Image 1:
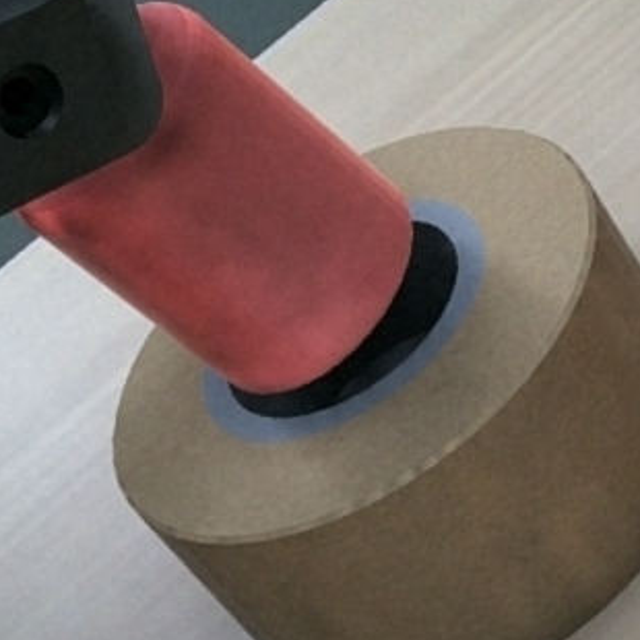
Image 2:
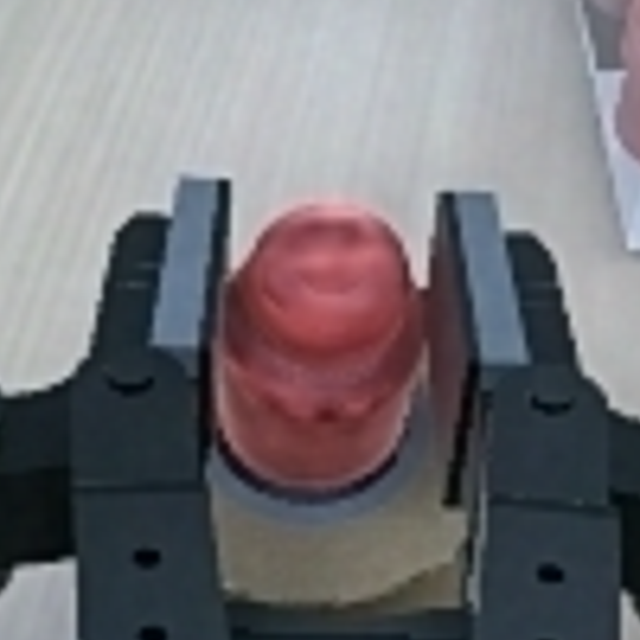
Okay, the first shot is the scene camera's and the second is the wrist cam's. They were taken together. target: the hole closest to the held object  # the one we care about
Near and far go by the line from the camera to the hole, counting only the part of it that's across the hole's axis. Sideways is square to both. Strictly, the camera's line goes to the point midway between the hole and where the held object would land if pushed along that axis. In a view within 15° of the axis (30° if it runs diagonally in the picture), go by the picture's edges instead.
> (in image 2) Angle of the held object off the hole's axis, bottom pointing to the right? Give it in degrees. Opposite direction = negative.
-1

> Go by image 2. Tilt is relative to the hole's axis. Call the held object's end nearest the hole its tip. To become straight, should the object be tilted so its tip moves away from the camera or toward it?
It should be tilted so its tip moves toward the camera.

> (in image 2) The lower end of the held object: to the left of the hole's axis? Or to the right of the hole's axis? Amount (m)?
0.000 m

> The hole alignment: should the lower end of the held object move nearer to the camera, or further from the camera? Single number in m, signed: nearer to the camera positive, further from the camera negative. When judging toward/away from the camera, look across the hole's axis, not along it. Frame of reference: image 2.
0.000

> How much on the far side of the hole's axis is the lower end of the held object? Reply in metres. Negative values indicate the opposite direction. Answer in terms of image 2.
0.000
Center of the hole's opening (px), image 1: [340, 315]
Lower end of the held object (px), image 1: [314, 285]
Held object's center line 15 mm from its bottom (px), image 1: [226, 213]
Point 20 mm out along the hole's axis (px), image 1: [246, 191]
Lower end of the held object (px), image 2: [312, 402]
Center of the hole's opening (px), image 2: [309, 418]
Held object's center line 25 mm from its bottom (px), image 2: [320, 343]
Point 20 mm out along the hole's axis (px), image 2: [313, 349]
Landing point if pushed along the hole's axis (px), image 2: [311, 420]
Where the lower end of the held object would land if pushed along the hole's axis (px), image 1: [339, 318]

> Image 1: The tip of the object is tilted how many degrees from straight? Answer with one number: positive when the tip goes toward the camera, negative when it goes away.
-4°

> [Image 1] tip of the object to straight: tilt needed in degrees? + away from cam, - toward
-4°
